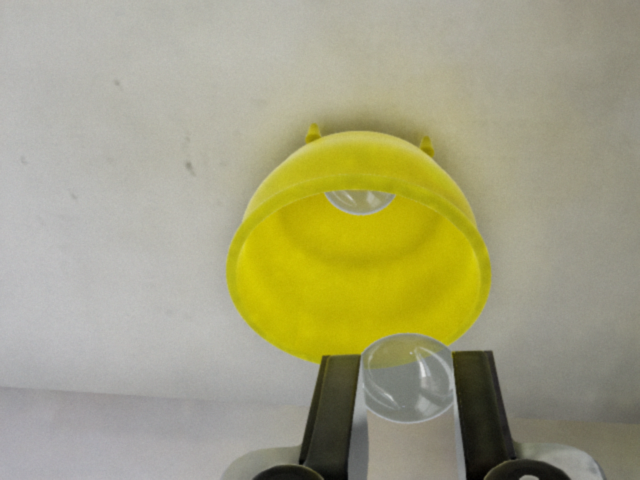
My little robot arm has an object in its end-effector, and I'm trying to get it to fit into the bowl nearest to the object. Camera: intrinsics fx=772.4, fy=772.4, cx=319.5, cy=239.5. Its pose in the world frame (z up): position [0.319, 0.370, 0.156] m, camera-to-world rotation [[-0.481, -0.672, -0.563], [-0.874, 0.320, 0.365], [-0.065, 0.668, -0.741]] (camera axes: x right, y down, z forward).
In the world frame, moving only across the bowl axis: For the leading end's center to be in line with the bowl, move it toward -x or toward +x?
-x
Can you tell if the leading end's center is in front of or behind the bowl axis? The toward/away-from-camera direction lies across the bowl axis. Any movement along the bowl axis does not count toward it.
in front
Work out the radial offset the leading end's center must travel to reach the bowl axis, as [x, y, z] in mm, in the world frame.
[-1.9, 12.6, 0.0]
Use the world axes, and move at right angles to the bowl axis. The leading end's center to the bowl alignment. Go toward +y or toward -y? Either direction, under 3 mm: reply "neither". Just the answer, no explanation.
+y
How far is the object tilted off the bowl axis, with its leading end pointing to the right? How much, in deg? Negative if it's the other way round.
0
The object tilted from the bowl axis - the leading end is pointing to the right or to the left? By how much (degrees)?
0°
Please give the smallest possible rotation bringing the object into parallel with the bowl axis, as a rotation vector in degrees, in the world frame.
[-3, -7, 0]
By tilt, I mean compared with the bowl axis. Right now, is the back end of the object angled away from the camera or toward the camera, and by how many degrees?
Toward the camera, 8 degrees
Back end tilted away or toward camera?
toward
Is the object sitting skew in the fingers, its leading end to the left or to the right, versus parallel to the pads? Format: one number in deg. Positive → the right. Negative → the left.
0
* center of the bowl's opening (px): [356, 286]
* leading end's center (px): [407, 366]
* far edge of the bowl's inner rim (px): [357, 365]
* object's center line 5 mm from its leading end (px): [407, 385]
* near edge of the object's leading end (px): [408, 327]
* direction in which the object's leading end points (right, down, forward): [0.08, -0.56, 0.83]
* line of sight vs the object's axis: 43°
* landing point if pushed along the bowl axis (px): [404, 263]
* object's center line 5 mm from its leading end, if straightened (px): [407, 387]
